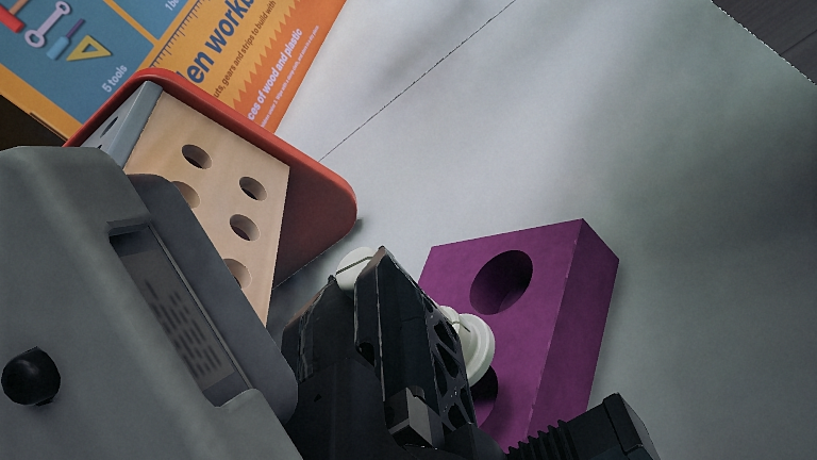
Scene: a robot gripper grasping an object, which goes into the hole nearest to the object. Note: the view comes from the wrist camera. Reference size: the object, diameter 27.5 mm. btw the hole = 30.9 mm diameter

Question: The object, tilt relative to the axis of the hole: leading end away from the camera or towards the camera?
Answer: away

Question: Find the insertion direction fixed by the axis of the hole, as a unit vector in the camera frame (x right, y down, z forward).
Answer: [0.65, 0.57, 0.50]

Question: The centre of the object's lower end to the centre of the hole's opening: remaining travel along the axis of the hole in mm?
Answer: 22.3 mm

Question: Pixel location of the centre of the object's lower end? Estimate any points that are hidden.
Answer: (462, 356)

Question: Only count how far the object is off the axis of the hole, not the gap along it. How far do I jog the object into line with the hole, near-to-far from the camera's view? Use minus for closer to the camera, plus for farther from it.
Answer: +12.0 mm

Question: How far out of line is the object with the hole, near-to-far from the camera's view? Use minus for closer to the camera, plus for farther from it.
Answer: -12.0 mm

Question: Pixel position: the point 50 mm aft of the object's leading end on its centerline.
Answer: (370, 280)

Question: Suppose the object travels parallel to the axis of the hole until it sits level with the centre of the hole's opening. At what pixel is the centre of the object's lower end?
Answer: (500, 387)

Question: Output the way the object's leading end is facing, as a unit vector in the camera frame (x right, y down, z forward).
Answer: [0.59, 0.56, 0.58]

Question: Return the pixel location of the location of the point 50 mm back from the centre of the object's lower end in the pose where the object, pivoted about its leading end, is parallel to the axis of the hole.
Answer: (361, 277)

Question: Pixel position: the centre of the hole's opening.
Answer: (463, 398)

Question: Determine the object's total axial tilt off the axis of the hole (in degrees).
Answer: 6°
